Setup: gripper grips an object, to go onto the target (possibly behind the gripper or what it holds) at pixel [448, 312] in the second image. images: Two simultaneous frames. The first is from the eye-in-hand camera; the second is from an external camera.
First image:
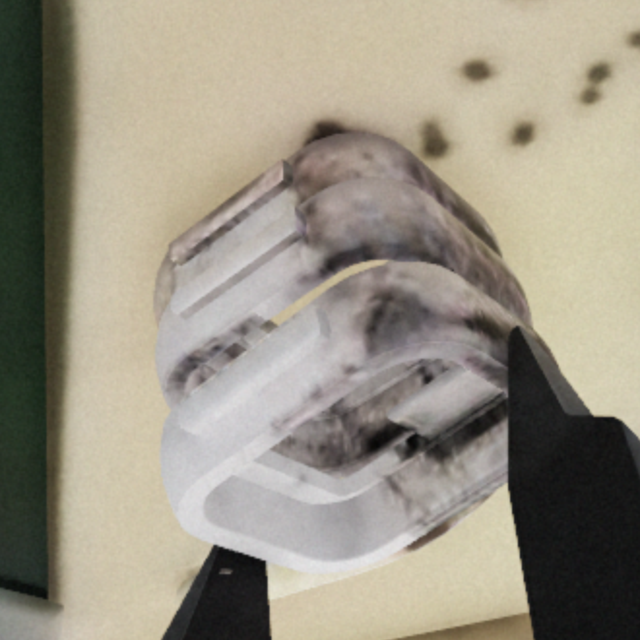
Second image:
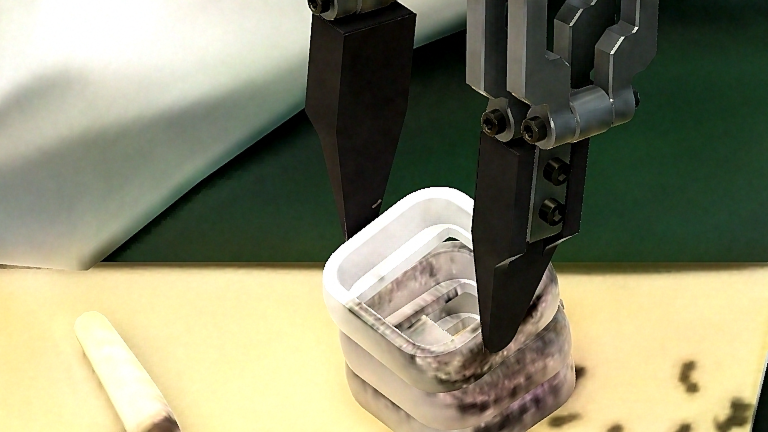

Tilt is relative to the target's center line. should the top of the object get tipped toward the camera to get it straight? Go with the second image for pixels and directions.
no
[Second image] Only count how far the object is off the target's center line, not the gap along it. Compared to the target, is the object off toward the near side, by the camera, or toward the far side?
Toward the near side, 0.8 mm.
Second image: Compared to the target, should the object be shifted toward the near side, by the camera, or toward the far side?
Toward the far side, 0.8 mm.
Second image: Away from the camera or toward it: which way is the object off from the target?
toward
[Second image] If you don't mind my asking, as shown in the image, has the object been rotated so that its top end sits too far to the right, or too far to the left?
Its top end sits 4° too far to the left.
